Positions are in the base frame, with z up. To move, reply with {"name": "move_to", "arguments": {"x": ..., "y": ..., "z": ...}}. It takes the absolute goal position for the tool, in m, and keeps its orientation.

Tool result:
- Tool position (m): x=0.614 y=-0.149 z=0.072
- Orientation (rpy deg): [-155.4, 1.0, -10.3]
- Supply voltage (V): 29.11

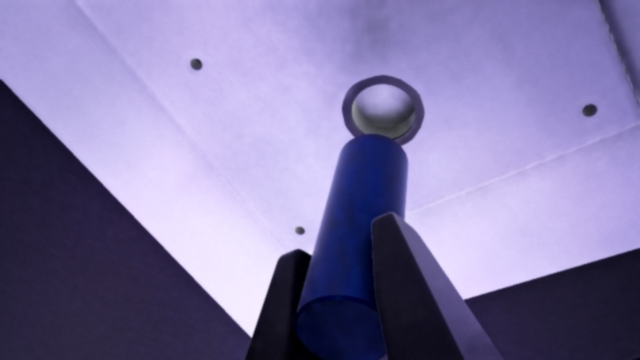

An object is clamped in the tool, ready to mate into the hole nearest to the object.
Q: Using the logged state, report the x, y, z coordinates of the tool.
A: x=0.614 y=-0.149 z=0.072
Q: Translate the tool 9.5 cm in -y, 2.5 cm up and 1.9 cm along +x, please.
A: {"name": "move_to", "arguments": {"x": 0.633, "y": -0.244, "z": 0.097}}
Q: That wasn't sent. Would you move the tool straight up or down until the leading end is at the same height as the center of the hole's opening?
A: {"name": "move_to", "arguments": {"x": 0.614, "y": -0.149, "z": 0.046}}
